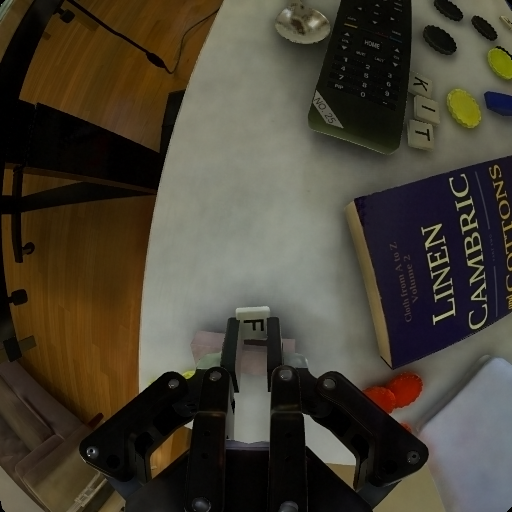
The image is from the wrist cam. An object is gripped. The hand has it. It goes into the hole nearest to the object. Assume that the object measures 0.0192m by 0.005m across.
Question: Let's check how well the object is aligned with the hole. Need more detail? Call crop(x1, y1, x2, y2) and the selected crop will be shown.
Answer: crop(220, 290, 320, 390)
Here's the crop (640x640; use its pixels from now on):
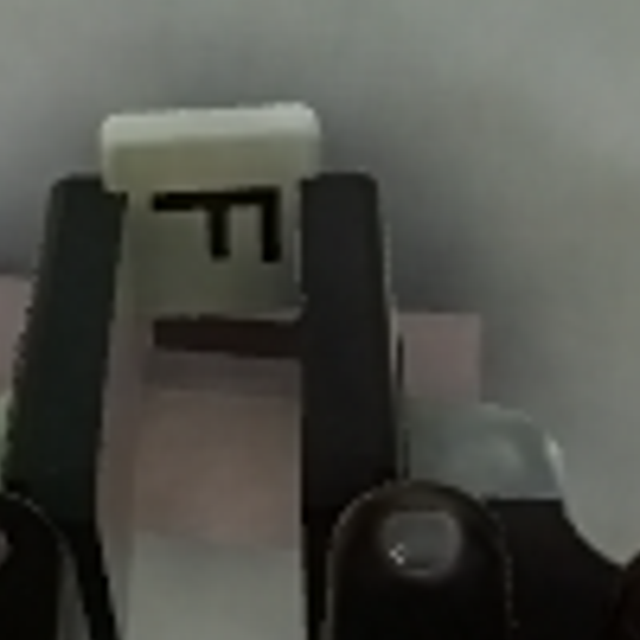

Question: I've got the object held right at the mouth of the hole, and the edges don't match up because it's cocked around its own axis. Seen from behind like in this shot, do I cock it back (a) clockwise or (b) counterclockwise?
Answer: a

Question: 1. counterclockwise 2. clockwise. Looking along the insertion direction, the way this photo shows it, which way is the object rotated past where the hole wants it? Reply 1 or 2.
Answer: 1

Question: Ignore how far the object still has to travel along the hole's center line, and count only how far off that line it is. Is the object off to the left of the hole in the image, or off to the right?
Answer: It's off to the left.

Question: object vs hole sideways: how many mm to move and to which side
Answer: 2.4 mm, right

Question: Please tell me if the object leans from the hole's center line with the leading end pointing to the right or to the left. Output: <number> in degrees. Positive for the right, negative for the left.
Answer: -1

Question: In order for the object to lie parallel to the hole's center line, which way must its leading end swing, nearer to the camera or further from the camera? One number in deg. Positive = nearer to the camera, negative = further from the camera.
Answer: -8

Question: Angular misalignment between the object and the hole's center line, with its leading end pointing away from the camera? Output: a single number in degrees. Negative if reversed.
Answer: -8

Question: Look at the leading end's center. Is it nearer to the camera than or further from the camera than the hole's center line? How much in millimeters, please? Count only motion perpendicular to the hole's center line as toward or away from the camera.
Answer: Nearer, 5.9 mm

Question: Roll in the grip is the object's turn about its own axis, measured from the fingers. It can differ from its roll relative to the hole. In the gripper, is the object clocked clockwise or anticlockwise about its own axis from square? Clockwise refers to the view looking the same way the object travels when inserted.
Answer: Anticlockwise

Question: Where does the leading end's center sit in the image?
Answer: (216, 305)

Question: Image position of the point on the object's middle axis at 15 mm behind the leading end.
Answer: (211, 162)

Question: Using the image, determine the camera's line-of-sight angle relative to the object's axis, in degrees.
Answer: 58°

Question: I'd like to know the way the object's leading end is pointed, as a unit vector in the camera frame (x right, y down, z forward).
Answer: [0.03, 0.97, 0.23]

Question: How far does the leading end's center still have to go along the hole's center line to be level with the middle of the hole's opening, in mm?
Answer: 9.4 mm

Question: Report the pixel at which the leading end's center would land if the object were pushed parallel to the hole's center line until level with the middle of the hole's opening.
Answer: (220, 378)
